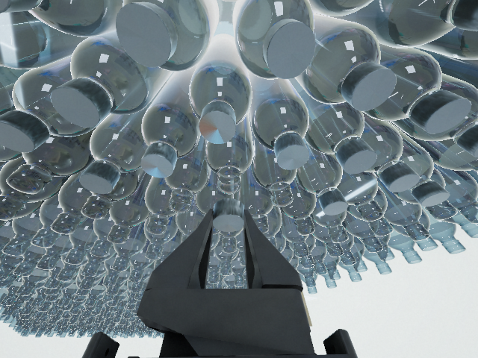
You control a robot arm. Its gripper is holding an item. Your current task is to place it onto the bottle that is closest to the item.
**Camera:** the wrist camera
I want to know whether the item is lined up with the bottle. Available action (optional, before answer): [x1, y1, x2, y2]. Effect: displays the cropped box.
[170, 160, 270, 260]
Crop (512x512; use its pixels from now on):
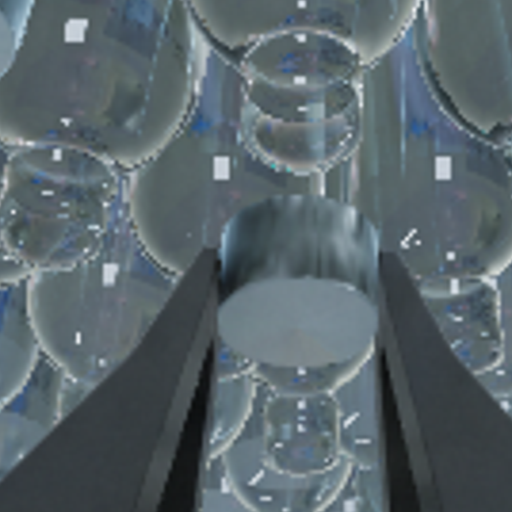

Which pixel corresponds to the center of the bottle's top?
(302, 135)

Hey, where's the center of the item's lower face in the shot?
(300, 243)

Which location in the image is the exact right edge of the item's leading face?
(377, 244)

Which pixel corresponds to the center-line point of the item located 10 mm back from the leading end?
(298, 291)

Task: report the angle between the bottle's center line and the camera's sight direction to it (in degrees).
48

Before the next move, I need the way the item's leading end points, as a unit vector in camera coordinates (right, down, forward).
[-0.02, -0.71, 0.71]

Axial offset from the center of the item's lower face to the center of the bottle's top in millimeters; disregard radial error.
28.0 mm

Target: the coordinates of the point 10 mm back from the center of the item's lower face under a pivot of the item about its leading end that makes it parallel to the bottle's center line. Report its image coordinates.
(299, 291)

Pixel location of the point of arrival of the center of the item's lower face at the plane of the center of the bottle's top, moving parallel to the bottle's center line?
(300, 129)

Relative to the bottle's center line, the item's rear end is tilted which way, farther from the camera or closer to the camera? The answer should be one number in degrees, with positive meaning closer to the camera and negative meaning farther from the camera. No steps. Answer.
0
